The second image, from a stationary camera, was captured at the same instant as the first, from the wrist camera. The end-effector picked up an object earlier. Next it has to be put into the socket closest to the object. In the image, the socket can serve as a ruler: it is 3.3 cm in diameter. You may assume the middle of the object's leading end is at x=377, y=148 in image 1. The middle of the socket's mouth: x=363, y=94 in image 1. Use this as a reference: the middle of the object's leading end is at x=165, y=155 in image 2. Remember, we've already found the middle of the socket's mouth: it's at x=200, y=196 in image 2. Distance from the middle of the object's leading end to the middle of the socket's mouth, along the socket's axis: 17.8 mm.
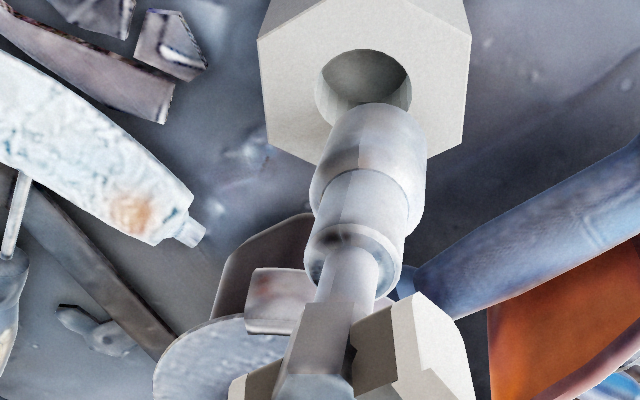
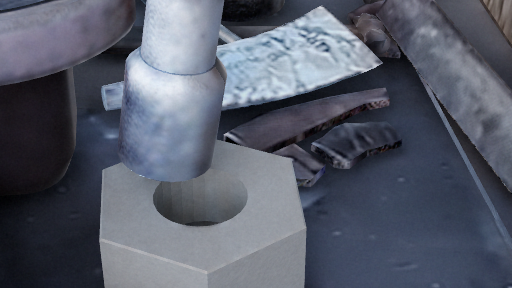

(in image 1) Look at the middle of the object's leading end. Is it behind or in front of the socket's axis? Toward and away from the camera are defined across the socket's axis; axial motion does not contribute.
behind
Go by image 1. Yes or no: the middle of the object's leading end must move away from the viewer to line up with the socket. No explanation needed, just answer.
no
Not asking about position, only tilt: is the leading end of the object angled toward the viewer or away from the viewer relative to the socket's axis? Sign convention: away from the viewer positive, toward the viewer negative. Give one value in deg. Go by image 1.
7.5
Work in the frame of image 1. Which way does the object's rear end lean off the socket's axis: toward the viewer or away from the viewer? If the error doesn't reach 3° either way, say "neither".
toward
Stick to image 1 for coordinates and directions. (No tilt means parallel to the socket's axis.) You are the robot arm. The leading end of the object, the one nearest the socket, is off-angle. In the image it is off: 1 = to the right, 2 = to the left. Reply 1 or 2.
1
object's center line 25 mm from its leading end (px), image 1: x=369, y=185
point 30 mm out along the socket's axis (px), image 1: x=360, y=142
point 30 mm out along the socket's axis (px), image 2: x=197, y=124
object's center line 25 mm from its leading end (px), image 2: x=173, y=92
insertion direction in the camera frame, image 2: [0.00, 0.82, 0.57]
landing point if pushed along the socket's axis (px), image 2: x=167, y=196
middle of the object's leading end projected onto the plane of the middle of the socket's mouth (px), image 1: x=377, y=120
